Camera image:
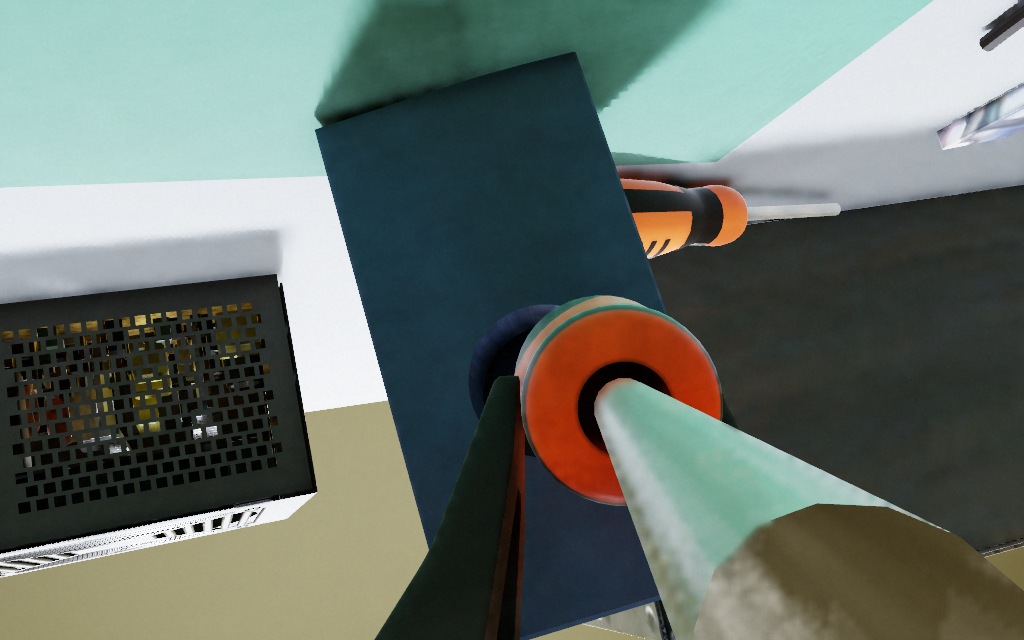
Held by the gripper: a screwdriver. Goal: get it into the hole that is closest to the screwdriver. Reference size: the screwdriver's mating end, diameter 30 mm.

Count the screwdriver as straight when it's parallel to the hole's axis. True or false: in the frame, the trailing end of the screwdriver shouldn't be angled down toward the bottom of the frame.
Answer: True
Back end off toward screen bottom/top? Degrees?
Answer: Toward screen bottom, 9°
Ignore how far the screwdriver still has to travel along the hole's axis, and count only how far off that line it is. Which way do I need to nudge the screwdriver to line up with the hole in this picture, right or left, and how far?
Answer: Left, 11.4 mm
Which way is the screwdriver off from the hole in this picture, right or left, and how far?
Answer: Right, 11.4 mm
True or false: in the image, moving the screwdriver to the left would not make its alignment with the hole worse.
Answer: True
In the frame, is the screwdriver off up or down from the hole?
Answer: up
